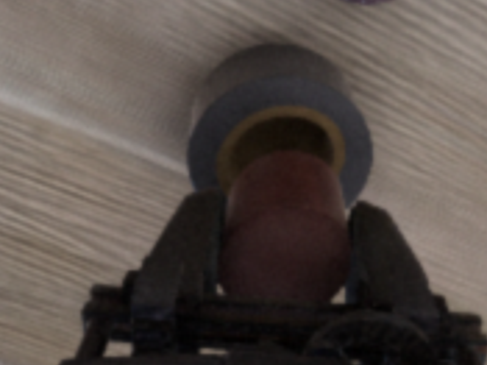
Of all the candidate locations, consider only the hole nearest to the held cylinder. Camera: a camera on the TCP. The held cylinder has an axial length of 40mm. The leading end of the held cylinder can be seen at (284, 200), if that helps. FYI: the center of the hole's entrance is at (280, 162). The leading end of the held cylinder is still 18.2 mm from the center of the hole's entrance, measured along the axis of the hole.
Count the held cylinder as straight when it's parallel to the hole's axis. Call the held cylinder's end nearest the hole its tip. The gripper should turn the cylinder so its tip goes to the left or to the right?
So the tip goes to the left.
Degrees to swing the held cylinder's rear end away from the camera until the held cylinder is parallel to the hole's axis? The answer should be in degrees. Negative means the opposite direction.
8
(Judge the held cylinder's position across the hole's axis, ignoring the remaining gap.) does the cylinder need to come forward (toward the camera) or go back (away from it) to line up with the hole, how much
forward, 5 mm
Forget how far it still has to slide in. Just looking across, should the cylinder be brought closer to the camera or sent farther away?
closer
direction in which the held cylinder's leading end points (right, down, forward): [0.05, -0.31, 0.95]
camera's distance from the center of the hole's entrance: 22.8 cm
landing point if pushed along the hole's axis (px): (280, 172)
